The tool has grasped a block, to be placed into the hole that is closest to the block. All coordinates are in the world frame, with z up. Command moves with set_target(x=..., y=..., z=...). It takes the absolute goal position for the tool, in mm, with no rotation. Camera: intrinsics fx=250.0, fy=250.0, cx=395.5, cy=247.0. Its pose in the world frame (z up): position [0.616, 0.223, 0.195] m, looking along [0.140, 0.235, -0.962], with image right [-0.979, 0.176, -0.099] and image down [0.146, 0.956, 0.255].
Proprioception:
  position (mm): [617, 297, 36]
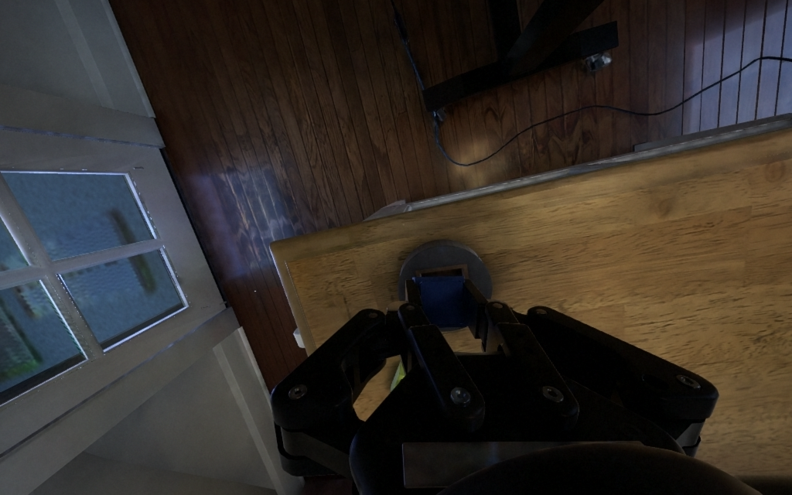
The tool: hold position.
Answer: set_target(x=617, y=297, z=36)
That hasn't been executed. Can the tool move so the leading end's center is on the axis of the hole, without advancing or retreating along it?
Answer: set_target(x=610, y=300, z=36)
